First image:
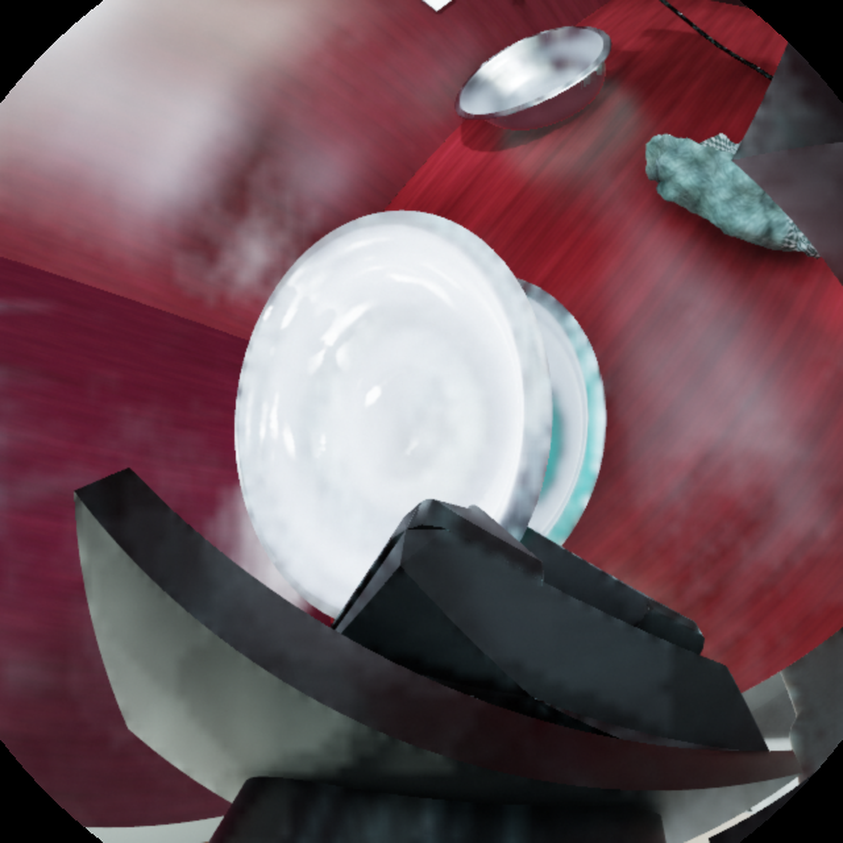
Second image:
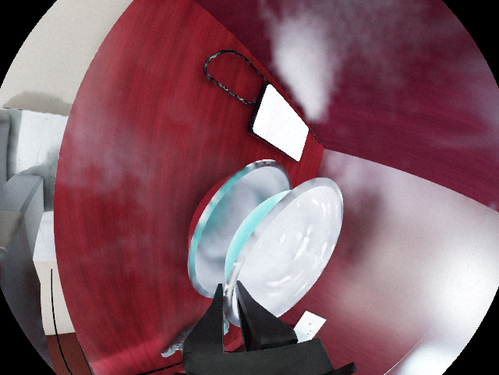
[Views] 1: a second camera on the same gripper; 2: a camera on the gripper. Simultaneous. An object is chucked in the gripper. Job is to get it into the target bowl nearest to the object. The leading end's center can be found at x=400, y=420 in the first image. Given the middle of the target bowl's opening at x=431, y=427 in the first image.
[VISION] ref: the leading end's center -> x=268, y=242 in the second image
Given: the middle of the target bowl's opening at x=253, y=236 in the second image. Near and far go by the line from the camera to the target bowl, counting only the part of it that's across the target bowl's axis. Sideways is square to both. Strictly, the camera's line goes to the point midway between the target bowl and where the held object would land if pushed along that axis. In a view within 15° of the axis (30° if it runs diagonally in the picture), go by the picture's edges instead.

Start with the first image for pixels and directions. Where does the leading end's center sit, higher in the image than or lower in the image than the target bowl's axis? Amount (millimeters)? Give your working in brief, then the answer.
Leading end at x=400, y=420, target bowl at x=431, y=427
Gap along the axis ≈ 21.2 mm
Pushed straight in, it lands at x=428, y=429
Its miss has a component of 2.6 px toward the bottom of the picture
Scale that way ≈ 1.84 px/mm
Offset = 2.6 / 1.84 = 1.4 mm
Answer: Lower, 1.4 mm
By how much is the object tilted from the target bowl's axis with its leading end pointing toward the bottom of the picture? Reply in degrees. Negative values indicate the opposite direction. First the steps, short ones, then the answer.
Leading end at x=400, y=420
30 mm back along its center line: x=358, y=417
If it were straight, that would be at x=353, y=406
The difference has a component of 9.1 px toward the bottom of the picture
At about 2.24 px/mm, that's 9.1 / 2.24 = 4.1 mm
Its back end leans asin(4.1 / 30) = 8° that way, so its leading end points toward the top of the picture
Answer: -8
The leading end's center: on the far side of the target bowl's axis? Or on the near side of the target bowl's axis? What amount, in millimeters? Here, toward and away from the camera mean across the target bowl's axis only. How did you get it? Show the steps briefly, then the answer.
The first image: leading end at x=400, y=420, target bowl at x=431, y=427
The second image: leading end at x=268, y=242, target bowl at x=253, y=236
Let g be the gap along the axis, d the offset away from the first image's camera, and s the offset downward in the first image
s ≈ 1.4 mm
In the first image it looks 15.5 mm out along the axis: 0.69 g + 0.73 d = 15.5
In the second image it looks -1.9 mm across the axis (down is positive): -0.87 d - 0.49 s = -1.9
Solving: g = 21.0 mm, d = 1.4 mm
Answer: Far side, 1.4 mm
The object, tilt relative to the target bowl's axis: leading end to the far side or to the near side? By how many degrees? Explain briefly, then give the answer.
Leading end at x=400, y=420
30 mm back along its center line: x=358, y=417
If it were straight, that would be at x=353, y=406
The difference has a component of 6.7 px to the near side
At about 1.27 px/mm, that's 6.7 / 1.27 = 5.3 mm
Its back end leans asin(5.3 / 30) = 10° that way, so its leading end points to the far side
Answer: Far side, 10 degrees
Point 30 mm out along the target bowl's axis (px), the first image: x=390, y=414
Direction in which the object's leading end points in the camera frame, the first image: [0.58, 0.05, 0.82]
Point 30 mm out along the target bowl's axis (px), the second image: x=274, y=247
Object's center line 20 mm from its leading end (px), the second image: x=280, y=251
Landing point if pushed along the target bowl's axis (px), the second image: x=254, y=235
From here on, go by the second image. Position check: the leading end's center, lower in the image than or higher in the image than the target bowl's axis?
Higher
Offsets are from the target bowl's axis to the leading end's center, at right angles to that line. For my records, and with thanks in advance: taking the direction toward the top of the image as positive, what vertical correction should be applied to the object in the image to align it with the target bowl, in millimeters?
-1.9 mm
